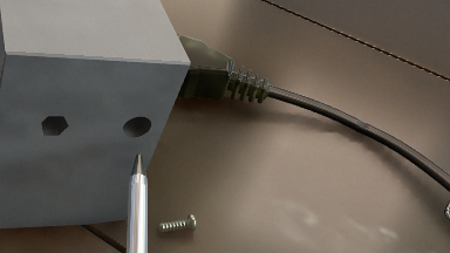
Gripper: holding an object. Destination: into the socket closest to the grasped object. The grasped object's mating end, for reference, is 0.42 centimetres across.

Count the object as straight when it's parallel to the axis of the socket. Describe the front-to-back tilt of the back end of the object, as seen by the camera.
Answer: Leaning toward the camera
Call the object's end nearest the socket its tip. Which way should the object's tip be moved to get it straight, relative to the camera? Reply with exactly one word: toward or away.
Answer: toward
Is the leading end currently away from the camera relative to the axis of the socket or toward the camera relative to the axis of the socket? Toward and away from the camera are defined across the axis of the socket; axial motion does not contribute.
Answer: Away
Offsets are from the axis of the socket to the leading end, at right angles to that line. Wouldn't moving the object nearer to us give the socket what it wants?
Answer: Yes
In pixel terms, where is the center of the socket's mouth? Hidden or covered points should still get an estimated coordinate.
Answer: (137, 127)
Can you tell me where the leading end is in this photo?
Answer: (138, 155)
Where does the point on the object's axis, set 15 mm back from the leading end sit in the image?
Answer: (138, 210)
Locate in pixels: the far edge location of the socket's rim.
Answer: (140, 136)
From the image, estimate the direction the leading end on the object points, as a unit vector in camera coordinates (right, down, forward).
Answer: [0.02, -0.63, 0.78]
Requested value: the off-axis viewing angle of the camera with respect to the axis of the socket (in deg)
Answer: 49
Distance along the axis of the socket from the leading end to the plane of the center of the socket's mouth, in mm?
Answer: 4 mm
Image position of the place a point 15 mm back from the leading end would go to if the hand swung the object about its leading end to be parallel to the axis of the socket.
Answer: (156, 208)
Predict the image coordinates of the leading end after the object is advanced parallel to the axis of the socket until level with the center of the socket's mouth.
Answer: (134, 142)
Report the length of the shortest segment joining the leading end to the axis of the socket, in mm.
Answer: 5
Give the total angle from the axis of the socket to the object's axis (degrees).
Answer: 15
